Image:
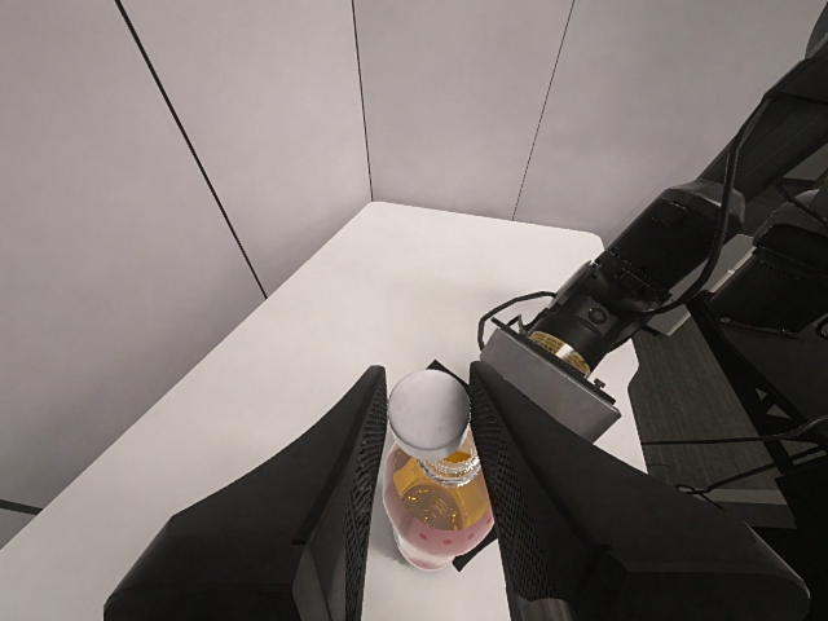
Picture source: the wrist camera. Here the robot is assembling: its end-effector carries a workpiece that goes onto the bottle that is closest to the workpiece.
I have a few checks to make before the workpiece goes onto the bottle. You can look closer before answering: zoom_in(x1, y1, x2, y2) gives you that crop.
zoom_in(300, 330, 510, 540)
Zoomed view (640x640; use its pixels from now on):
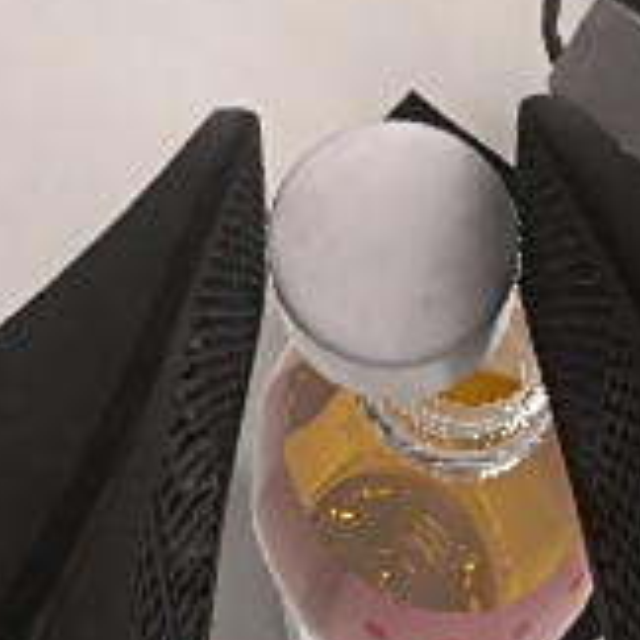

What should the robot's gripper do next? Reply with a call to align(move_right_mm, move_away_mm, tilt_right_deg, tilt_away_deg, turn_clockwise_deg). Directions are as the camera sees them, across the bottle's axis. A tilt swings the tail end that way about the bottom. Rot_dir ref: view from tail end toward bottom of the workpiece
align(9.4, -1.1, 4, 2, 0)
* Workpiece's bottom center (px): (394, 271)
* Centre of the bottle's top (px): (462, 314)
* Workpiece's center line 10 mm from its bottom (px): (391, 237)
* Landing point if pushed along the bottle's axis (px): (392, 289)
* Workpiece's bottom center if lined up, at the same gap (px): (466, 297)
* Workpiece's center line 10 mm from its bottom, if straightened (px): (398, 234)
